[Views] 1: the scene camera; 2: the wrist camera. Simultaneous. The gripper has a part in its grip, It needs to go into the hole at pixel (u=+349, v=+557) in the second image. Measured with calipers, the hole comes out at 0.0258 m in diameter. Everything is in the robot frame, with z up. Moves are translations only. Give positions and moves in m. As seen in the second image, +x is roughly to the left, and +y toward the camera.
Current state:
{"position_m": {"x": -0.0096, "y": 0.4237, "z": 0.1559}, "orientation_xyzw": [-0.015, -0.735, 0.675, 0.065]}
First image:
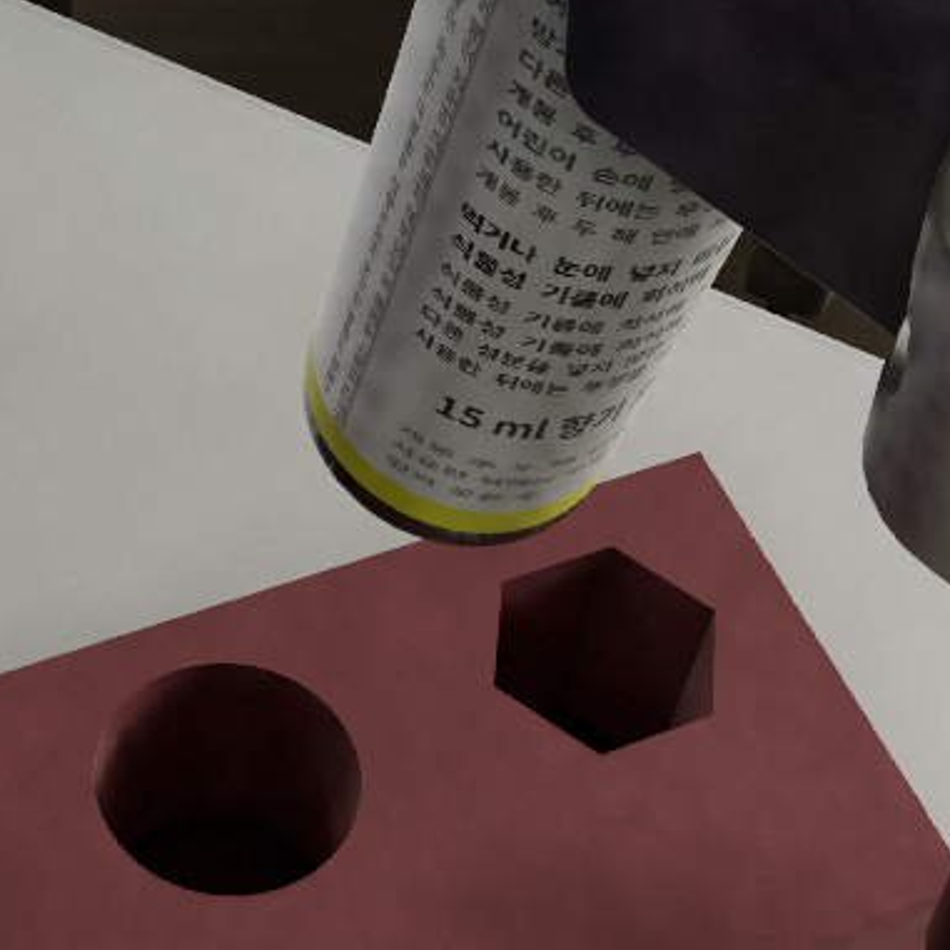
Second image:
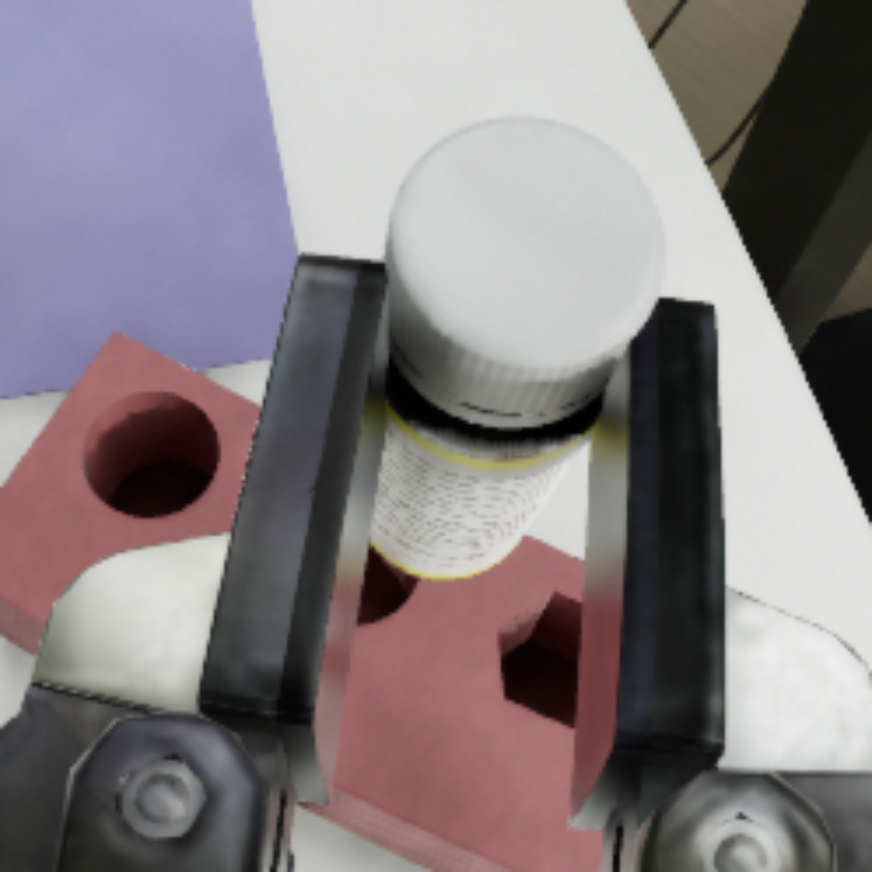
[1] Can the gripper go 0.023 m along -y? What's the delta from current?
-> {"x": 0.0000, "y": -0.0230, "z": 0.0000}
